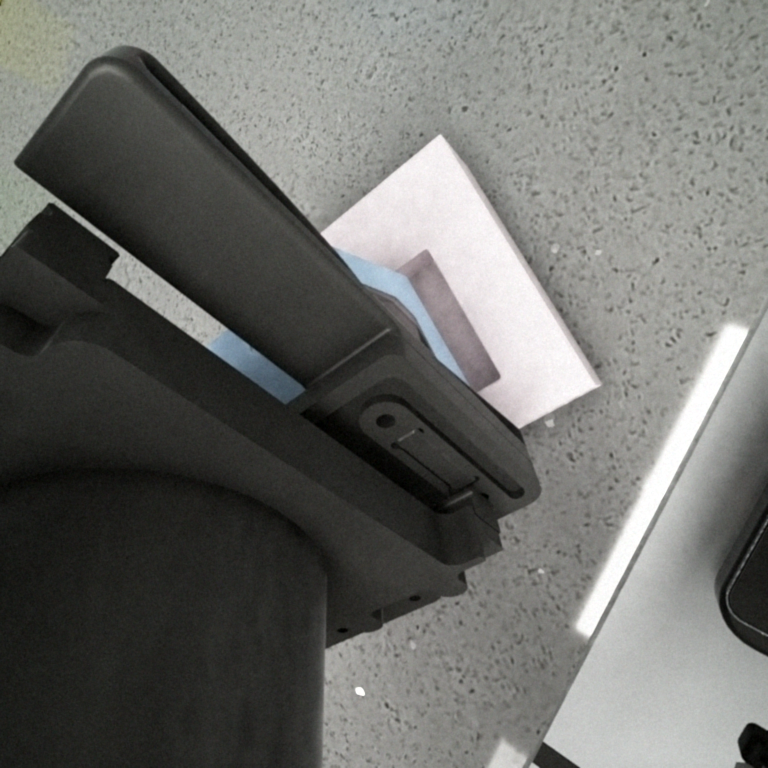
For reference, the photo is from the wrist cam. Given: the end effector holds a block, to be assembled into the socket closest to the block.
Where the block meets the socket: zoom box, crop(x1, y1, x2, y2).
crop(200, 140, 650, 590)
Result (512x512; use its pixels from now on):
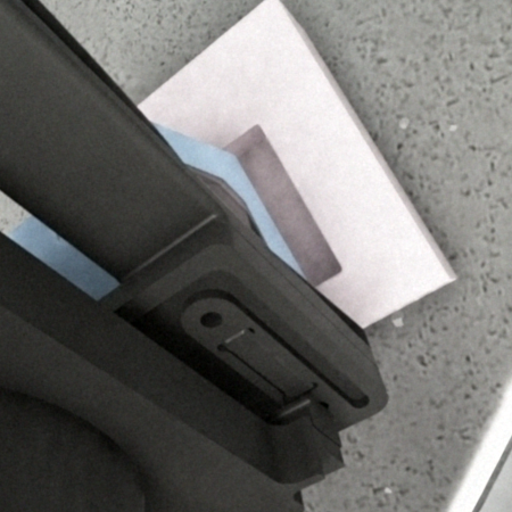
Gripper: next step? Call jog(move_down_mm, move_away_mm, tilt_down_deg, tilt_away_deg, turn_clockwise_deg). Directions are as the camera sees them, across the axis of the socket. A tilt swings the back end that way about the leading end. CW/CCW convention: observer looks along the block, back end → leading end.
jog(-10.3, -5.9, -1, 0, 1)
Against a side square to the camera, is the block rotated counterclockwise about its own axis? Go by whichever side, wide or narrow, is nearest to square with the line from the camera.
Yes
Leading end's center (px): [210, 268]
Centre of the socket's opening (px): [231, 239]
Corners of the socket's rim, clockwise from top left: [135, 212], [258, 122], [343, 270], [205, 351]
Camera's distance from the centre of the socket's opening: 20.7 cm
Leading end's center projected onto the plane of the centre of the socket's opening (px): [213, 268]
